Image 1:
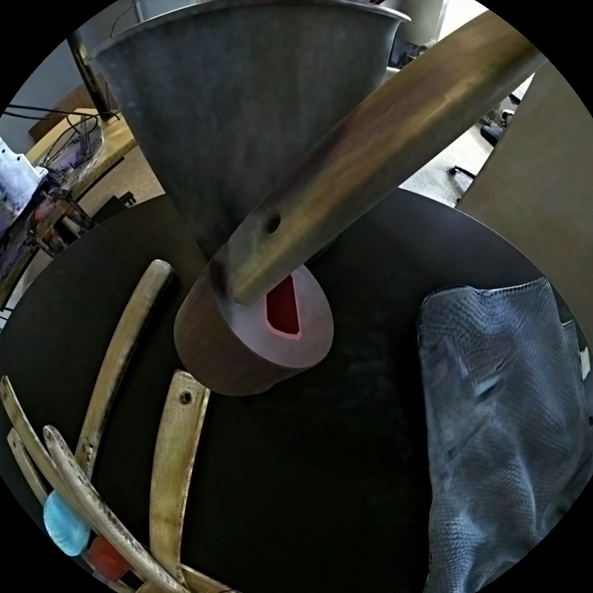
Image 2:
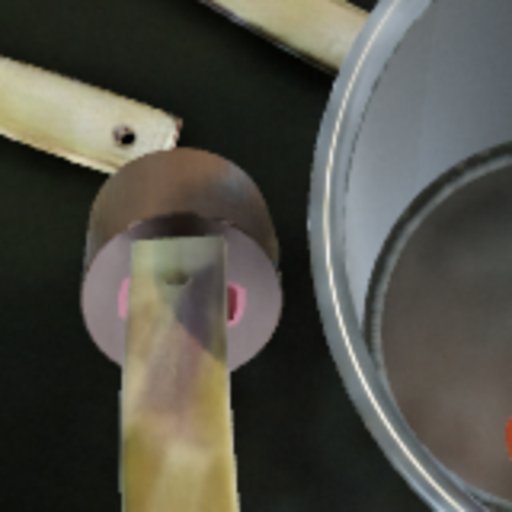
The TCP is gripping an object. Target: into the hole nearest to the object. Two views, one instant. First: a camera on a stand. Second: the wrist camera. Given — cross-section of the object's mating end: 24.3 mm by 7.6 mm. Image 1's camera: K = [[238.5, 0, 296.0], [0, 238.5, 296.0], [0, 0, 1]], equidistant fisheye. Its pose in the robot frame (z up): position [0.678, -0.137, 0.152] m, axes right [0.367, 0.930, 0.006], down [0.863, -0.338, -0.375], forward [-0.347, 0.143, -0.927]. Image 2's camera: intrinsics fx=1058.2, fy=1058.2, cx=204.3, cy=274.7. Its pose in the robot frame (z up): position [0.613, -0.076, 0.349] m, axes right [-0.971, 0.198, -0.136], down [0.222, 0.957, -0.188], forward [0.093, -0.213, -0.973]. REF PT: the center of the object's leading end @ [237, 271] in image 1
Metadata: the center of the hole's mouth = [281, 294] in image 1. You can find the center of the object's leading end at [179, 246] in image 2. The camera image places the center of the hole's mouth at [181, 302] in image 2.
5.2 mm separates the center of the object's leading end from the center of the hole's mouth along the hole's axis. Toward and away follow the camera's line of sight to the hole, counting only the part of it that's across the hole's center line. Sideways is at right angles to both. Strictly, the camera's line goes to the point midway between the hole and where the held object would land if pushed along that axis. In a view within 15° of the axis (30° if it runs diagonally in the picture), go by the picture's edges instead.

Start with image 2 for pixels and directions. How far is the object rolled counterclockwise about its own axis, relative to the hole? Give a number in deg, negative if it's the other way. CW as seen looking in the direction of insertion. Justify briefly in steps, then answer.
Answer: Across its leading end, its midline runs from [132, 249] to [226, 243]
Matched to the hole, that would run from [132, 242] to [225, 250]
So it's rolled about 10° counterclockwise
=> 10
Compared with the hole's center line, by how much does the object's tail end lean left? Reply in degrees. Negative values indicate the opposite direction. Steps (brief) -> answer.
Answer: Leading end at [179, 246]
50 mm back along its center line: [181, 362]
If it were straight, that would be at [182, 363]
The difference has a component of 1.7 px left
At about 4.75 px/mm, that's 1.7 / 4.75 = 0.4 mm
Its tail end leans asin(0.4 / 50) = 0° that way
=> 0
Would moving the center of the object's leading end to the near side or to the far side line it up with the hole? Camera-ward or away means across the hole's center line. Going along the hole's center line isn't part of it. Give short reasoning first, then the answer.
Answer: Image 2: leading end at [179, 246], hole at [181, 302]
Image 1: leading end at [237, 271], hole at [281, 294]
Let g be the gap along the axis, d the offset away from image 2's camera, and s the offset to the right in image 2
s ≈ -0.2 mm
In image 2 it looks -14.2 mm out along the axis: 0.54 g + 0.84 d = -14.2
In image 1 it looks -5.4 mm out along the axis: 0.79 g + 0.46 d + 0.41 s = -5.4
Solving: g = 5.0 mm, d = -20.1 mm
=> far side
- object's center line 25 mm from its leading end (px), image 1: [292, 211]
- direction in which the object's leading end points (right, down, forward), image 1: [-0.64, 0.50, 0.58]
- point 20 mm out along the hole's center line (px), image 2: [183, 346]
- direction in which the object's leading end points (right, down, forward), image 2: [-0.03, -0.51, 0.86]
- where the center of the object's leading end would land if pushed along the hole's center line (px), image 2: [178, 236]
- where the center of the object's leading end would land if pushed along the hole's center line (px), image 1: [229, 281]
